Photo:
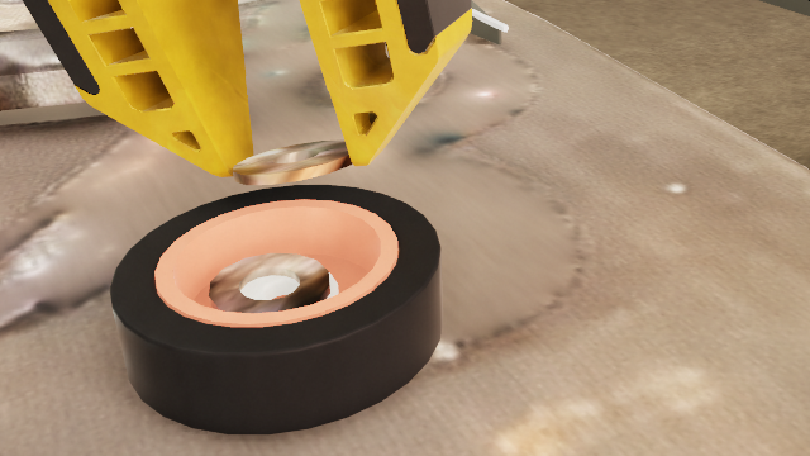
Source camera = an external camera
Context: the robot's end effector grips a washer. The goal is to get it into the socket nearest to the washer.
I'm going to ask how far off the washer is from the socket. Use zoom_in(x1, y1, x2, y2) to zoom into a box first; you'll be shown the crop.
zoom_in(120, 40, 480, 400)
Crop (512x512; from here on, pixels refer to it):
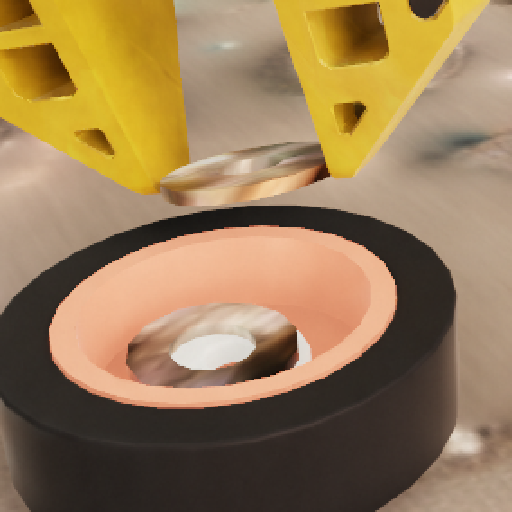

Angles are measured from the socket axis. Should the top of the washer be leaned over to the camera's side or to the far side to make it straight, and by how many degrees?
To the camera's side, 13 degrees.

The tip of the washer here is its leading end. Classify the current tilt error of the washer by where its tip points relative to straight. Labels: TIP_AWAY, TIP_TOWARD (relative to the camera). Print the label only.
TIP_TOWARD

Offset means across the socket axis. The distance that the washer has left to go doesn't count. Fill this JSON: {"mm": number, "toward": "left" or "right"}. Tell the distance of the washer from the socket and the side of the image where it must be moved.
{"mm": 6.6, "toward": "left"}

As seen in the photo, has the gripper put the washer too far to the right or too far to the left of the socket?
It has put it too far to the right.

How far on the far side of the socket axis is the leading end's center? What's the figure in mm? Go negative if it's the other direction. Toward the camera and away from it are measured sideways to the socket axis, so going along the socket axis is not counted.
+22.0

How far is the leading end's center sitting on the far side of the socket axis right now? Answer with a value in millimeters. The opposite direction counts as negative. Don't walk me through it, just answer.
+22.0
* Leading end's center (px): (253, 179)
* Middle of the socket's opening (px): (225, 305)
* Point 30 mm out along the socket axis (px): (202, 123)
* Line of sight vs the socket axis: 60 deg
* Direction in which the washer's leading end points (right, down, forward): [0.17, 0.94, 0.29]
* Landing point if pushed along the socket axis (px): (259, 233)
